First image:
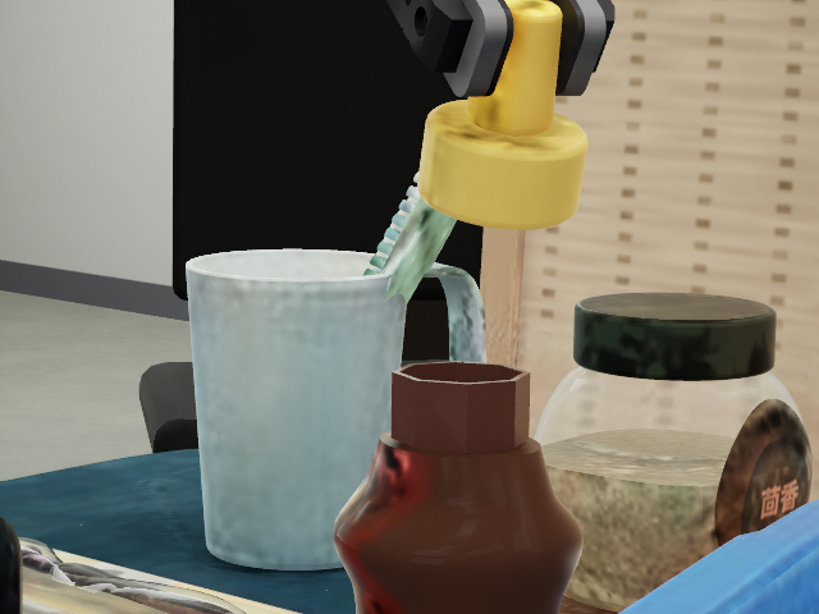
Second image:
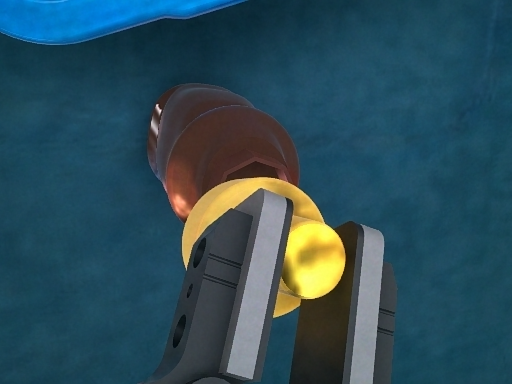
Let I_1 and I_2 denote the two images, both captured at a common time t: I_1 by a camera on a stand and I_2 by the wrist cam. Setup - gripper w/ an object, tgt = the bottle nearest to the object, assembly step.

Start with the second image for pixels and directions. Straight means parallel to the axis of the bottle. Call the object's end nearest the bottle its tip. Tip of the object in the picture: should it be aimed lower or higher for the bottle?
higher
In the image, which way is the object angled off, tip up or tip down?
Tip down
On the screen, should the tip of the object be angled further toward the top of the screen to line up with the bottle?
Yes
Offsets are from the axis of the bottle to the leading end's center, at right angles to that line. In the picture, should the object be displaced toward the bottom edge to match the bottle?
No
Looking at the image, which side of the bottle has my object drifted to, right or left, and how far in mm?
Left, 12.5 mm
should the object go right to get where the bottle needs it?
yes
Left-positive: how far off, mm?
12.5 mm
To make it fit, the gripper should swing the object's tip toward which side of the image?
Right
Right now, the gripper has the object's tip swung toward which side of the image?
Left
